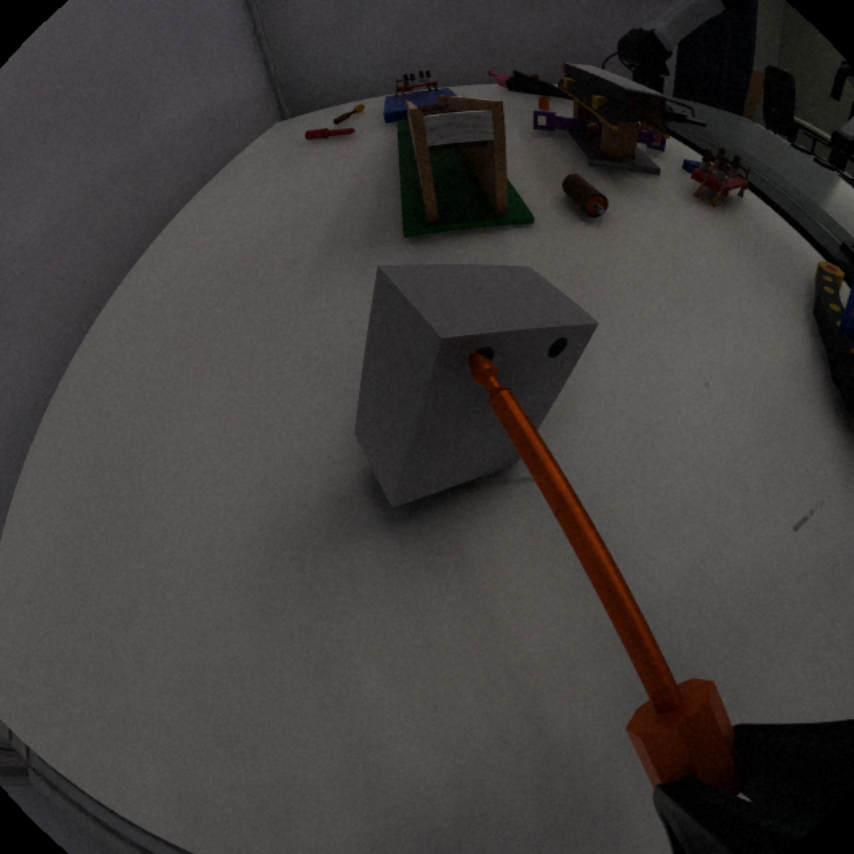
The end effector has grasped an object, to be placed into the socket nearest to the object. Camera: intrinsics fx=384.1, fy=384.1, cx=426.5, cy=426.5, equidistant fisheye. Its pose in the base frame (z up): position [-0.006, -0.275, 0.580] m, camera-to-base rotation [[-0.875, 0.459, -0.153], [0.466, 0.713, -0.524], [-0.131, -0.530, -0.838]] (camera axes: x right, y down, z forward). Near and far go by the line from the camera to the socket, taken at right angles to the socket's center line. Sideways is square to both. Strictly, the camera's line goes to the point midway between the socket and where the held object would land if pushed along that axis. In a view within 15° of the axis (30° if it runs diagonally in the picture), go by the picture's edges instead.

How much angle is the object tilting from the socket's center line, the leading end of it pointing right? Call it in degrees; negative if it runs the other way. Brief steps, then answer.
Leading end at (472, 355)
50 mm back along its center line: (608, 581)
If it were straight, that would be at (637, 562)
The difference has a component of 35.4 px left
At about 6.33 px/mm, that's 35.4 / 6.33 = 5.6 mm
Its back end leans asin(5.6 / 50) = 6° that way, so its leading end points right
=> 6

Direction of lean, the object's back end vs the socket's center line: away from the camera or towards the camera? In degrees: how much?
1 deg away

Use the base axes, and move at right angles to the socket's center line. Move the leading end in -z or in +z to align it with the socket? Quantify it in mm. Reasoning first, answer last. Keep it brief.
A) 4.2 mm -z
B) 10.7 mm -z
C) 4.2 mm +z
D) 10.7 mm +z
Move right ≈ 0.8 mm, along [-0.91, 0.00, 0.42]
Move away from the camera ≈ 5.0 mm, along [-0.42, 0.00, -0.91]
z: 0.8 × 0.42 + 5.0 × -0.91 = -4.2 mm
=> A

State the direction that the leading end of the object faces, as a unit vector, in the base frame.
[-0.09, -0.99, 0.07]

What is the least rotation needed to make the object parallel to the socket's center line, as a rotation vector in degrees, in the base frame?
[4, 0, 5]

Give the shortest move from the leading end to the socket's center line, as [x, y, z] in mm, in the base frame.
[-2.8, 0.0, -4.2]

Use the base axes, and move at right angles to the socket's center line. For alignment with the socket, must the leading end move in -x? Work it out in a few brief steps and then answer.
Move right ≈ 0.8 mm, along [-0.91, 0.00, 0.42]
Move away from the camera ≈ 5.0 mm, along [-0.42, 0.00, -0.91]
x: 0.8 × -0.91 + 5.0 × -0.42 = -2.8 mm
=> Yes

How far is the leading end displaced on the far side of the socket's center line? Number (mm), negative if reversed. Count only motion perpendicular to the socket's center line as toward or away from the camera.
-5.0

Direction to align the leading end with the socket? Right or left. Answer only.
Right

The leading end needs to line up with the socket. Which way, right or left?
Right
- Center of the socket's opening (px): (481, 359)
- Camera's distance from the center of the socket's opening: 8.4 cm
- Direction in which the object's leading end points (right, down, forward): [-0.39, -0.79, 0.48]
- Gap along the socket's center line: 1.3 mm
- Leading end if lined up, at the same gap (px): (484, 362)
